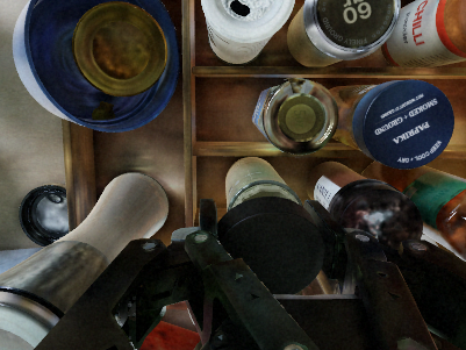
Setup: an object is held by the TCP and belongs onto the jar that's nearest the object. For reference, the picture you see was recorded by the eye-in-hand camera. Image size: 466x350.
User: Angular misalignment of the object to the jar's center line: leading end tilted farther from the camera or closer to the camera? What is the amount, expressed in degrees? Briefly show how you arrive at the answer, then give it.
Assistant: If it were straight, the object would be seen about 26° from end-on
It's seen about 41° from end-on
Its rear end leans 41 - 26 = 15° farther from the camera, so its leading end points closer to the camera
Answer: 15° closer
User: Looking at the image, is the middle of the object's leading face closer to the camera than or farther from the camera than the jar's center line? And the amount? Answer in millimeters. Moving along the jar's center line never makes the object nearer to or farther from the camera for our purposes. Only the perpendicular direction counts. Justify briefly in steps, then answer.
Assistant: Leading end at (264, 242), jar at (267, 224)
Gap along the axis ≈ 37.9 mm
Pushed straight on, it lands at (255, 213)
Its miss has a component of 14.0 px closer to the camera
Scale that way ≈ 1.63 px/mm
Offset = 14.0 / 1.63 = 8.6 mm
Answer: 8.6 mm closer
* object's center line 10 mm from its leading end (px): (268, 257)
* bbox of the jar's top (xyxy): [231, 188, 305, 259]
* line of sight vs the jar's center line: 23°
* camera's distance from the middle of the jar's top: 19.6 cm
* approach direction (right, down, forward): [0.02, -0.13, 0.99]
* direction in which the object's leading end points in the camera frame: [-0.06, -0.37, 0.93]
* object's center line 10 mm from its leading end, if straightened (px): (267, 252)
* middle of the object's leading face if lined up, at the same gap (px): (280, 255)
